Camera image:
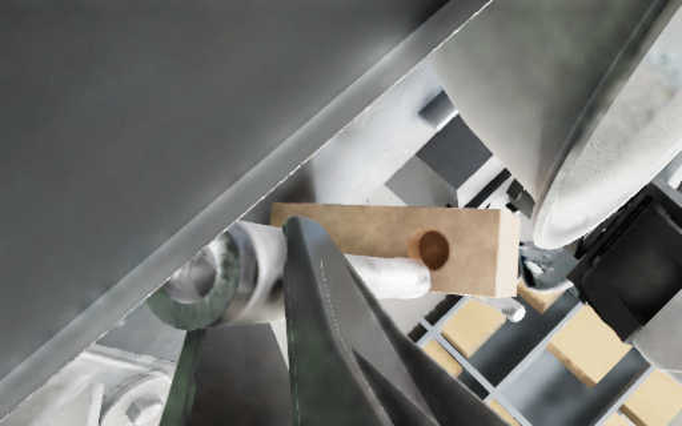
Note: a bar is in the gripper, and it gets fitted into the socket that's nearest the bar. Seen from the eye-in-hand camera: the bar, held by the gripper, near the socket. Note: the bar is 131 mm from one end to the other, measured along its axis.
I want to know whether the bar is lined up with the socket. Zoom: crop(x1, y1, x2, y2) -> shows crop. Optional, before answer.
crop(320, 190, 500, 370)
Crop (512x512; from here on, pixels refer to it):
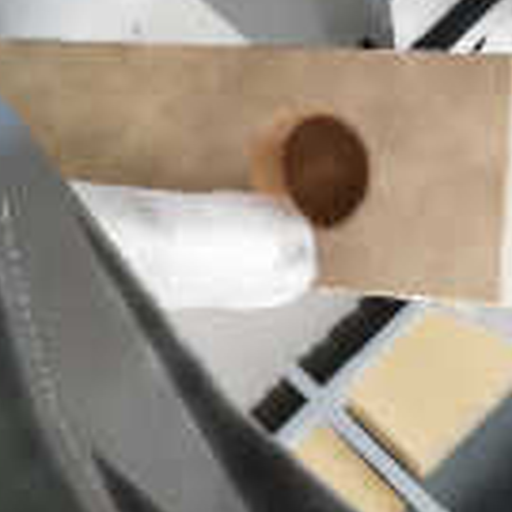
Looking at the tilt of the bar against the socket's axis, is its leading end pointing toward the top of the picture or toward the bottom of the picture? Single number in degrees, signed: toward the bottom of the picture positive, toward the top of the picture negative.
+1
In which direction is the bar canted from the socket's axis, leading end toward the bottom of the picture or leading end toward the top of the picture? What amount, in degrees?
1° down
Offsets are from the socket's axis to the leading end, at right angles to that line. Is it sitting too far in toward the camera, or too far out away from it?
Too far out away from it
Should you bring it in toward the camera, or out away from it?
In toward the camera
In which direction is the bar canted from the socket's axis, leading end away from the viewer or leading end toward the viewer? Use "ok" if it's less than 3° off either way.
away
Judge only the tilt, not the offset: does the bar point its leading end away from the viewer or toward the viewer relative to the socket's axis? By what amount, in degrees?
5° away
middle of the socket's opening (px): (306, 166)
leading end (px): (263, 248)
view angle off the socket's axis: 19°
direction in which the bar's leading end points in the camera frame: [0.36, 0.10, 0.93]
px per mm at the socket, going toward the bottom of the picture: 8.3
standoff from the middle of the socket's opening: 2.9 mm
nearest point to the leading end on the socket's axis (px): (298, 165)
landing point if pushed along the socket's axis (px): (271, 248)
